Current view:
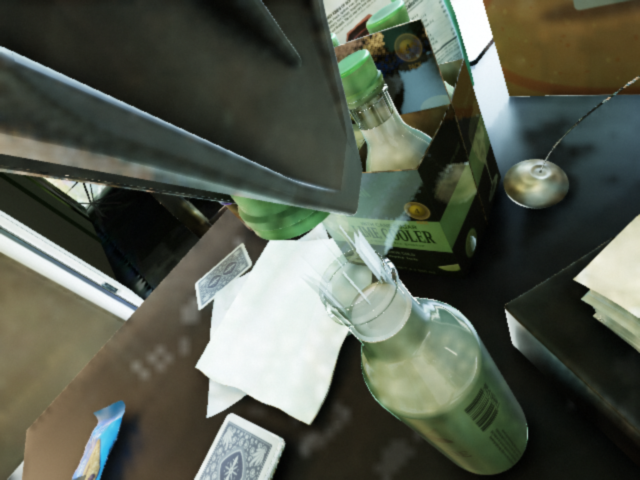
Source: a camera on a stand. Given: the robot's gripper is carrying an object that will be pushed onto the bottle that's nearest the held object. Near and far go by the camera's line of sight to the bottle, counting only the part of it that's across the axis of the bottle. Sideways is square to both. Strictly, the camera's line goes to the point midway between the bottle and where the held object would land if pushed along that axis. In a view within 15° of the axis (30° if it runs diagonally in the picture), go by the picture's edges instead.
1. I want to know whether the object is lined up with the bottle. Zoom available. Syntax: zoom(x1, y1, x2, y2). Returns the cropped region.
zoom(230, 90, 400, 260)
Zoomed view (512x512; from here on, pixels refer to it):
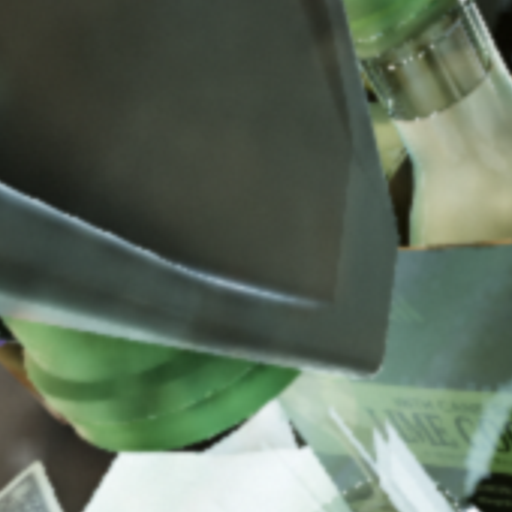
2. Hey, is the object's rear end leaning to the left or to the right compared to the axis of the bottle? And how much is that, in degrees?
8.0° right
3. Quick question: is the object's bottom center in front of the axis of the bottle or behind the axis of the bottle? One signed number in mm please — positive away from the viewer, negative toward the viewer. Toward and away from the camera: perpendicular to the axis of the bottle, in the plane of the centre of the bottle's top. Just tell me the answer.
1.3
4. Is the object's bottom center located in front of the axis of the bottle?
No
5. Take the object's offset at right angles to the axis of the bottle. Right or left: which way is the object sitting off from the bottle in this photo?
right
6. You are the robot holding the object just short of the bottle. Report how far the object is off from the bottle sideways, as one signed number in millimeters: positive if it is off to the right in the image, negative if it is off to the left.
+1.9 mm
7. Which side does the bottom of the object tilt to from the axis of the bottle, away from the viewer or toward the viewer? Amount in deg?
4.3° away
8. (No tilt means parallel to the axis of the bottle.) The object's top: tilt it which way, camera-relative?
Away from the camera.
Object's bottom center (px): (199, 345)
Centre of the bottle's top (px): (297, 490)
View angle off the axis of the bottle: 52.2°
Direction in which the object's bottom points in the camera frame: [0.40, 0.67, 0.63]
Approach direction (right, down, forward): [0.54, 0.62, 0.58]
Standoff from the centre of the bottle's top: 17.8 mm
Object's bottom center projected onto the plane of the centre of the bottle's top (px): (307, 471)
